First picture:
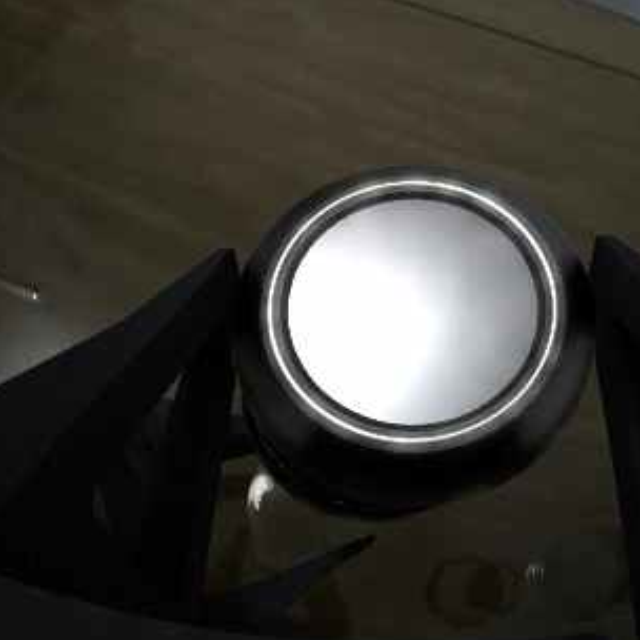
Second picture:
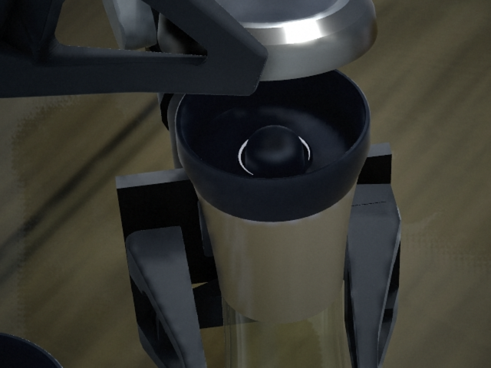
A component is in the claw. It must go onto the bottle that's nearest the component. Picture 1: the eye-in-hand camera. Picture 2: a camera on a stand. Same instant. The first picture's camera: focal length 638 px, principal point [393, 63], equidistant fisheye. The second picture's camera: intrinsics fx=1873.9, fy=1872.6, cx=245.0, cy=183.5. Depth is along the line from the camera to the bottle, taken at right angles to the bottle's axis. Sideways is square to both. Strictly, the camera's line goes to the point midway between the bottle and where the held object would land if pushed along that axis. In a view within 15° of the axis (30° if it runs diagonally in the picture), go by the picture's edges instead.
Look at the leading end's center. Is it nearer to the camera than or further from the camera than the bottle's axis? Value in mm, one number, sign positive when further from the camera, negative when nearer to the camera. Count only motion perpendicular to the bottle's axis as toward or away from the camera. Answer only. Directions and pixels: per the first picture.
0
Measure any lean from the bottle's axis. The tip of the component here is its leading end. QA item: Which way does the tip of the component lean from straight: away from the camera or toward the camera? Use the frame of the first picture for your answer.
The tip leans 10° away from the camera.
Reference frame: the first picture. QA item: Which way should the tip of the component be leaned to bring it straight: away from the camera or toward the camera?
The tip should be leaned 10° toward the camera.
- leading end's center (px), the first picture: [413, 329]
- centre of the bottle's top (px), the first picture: [378, 386]
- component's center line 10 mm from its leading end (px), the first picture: [413, 308]
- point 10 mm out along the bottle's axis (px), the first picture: [387, 370]
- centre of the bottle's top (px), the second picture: [272, 115]
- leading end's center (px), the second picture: [267, 34]
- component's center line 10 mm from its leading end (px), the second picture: [266, 2]
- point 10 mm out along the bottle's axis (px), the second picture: [270, 89]
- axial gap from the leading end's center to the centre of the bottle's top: 31 mm
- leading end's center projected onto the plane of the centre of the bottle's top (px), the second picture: [271, 116]
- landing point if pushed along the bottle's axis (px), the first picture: [381, 386]
